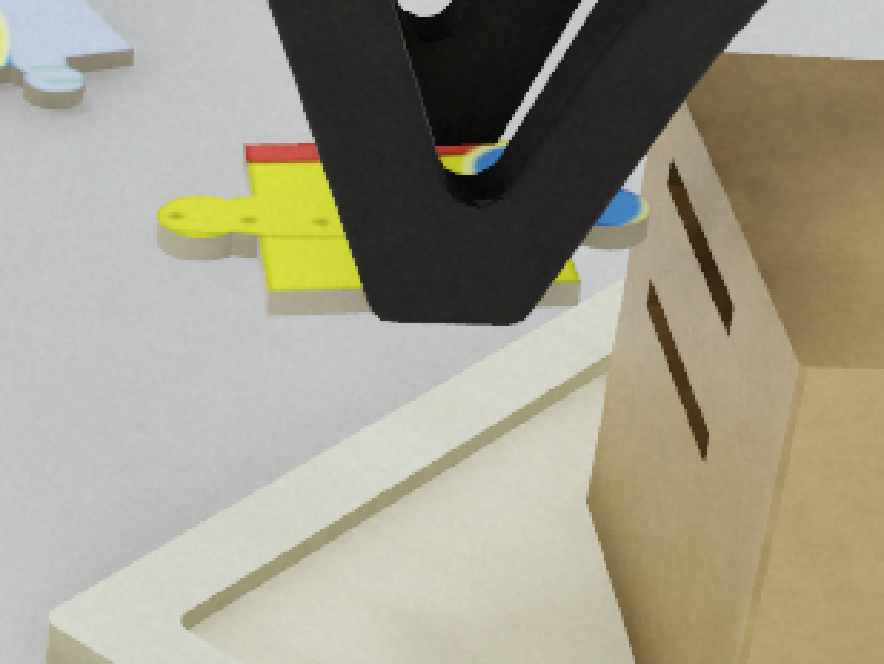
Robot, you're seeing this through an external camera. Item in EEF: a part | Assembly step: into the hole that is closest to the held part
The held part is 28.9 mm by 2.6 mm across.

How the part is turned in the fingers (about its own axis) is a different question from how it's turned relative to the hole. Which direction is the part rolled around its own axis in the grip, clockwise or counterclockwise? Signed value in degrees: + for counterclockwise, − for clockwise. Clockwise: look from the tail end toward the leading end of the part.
1
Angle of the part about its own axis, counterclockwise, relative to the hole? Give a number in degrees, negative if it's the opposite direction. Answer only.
1
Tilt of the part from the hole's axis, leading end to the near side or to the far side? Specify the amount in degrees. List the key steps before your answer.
If it were straight, the part would be seen about 76° from end-on
It's seen about 78° from end-on
Its tail end leans 78 - 76 = 2° to the far side, so its leading end points to the near side
So: 2 deg to the near side
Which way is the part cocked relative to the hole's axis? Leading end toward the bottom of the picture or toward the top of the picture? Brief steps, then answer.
Leading end at [647, 216]
30 mm back along its center line: [341, 224]
If it were straight, that would be at [342, 204]
The difference has a component of 19.8 px toward the bottom of the picture
At about 10.47 px/mm, that's 19.8 / 10.47 = 1.9 mm
Its tail end leans asin(1.9 / 30) = 4° that way, so its leading end points toward the top of the picture
So: up
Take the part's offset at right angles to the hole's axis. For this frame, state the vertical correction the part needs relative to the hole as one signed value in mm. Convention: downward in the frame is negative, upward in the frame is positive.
-2.4 mm
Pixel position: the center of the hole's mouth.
[699, 243]
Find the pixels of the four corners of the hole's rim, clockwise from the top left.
[672, 156], [734, 307], [728, 338], [667, 185]
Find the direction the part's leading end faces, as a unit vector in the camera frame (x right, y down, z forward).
[0.98, -0.02, 0.21]
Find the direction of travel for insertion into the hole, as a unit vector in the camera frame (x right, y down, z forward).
[0.97, 0.05, 0.25]
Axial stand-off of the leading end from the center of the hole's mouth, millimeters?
5.6 mm
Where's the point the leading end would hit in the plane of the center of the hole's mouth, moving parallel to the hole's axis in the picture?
[703, 219]
